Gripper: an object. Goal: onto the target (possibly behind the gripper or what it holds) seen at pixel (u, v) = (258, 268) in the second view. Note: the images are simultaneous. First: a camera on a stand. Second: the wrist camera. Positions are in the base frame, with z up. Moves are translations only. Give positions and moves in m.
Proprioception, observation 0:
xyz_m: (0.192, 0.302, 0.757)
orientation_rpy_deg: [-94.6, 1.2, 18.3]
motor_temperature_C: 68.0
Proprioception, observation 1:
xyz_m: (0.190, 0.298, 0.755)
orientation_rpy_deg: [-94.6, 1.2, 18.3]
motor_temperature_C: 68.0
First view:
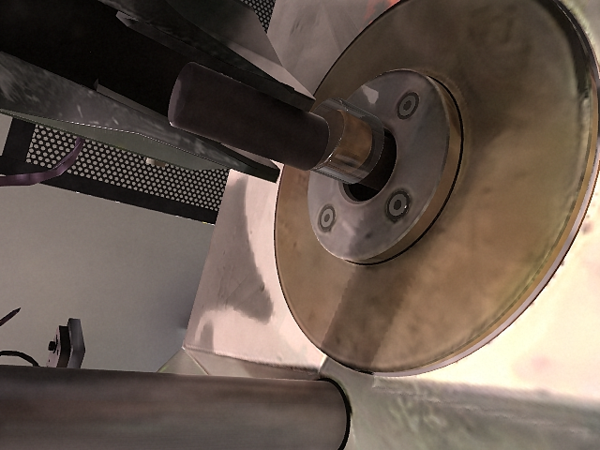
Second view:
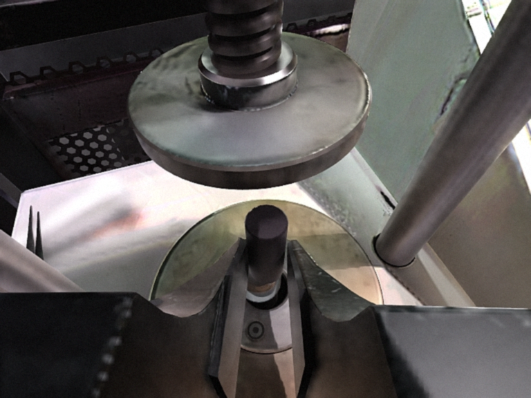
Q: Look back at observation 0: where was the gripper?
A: (0.192, 0.302, 0.757)
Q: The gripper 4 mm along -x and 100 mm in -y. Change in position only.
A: (-0.004, -0.100, 0.000)
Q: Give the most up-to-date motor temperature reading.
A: 68.0 C
